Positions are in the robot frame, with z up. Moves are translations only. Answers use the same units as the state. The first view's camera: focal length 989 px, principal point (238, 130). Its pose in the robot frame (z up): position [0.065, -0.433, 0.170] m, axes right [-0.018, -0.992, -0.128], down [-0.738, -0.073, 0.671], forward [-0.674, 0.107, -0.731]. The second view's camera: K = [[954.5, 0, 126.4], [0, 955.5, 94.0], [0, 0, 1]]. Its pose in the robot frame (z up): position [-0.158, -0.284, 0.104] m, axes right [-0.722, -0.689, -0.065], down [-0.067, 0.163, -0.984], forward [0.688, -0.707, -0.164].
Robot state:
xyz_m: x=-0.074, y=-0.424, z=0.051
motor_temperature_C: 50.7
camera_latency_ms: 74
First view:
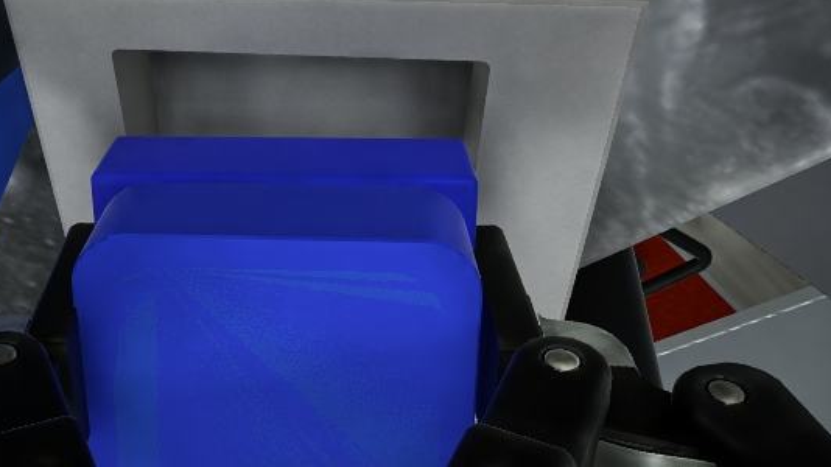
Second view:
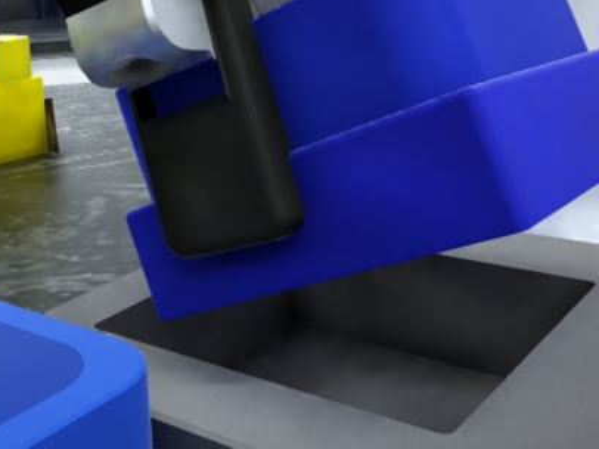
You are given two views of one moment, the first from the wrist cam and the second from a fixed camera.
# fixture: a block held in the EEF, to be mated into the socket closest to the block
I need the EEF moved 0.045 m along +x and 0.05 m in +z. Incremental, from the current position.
x=0.045, y=0.000, z=0.050
